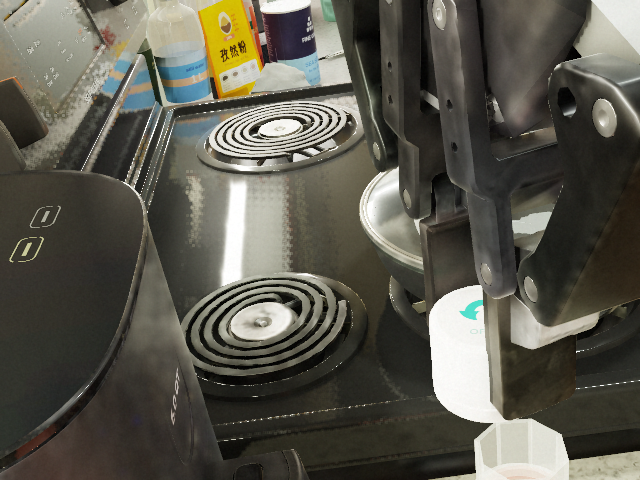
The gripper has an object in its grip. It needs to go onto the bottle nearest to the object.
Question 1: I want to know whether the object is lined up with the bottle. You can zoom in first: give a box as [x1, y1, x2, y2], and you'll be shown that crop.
[370, 240, 610, 480]
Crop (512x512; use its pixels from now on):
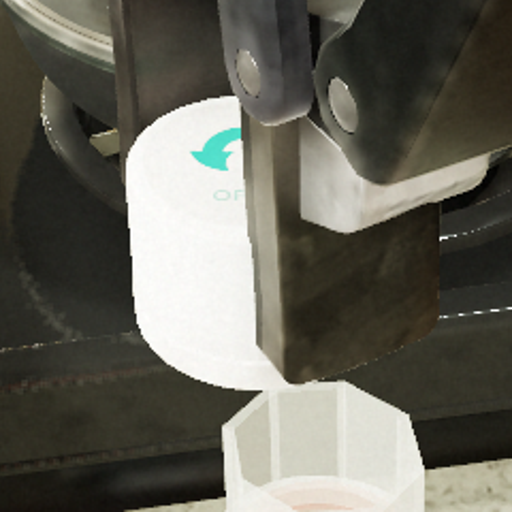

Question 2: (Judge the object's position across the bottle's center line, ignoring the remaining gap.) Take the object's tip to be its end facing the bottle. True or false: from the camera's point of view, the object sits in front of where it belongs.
False

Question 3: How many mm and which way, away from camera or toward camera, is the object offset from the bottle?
10 mm away from the camera.

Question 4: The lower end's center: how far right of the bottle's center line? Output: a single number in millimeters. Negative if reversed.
-8

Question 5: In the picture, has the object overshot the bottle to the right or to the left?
It has overshot to the left.

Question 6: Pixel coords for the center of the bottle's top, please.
[320, 447]

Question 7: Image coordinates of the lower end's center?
[254, 306]

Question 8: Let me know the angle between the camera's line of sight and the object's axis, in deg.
49

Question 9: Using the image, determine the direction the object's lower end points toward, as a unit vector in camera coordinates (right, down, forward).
[0.14, 0.86, 0.50]

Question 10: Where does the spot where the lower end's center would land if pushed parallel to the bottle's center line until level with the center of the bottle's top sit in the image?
[257, 391]
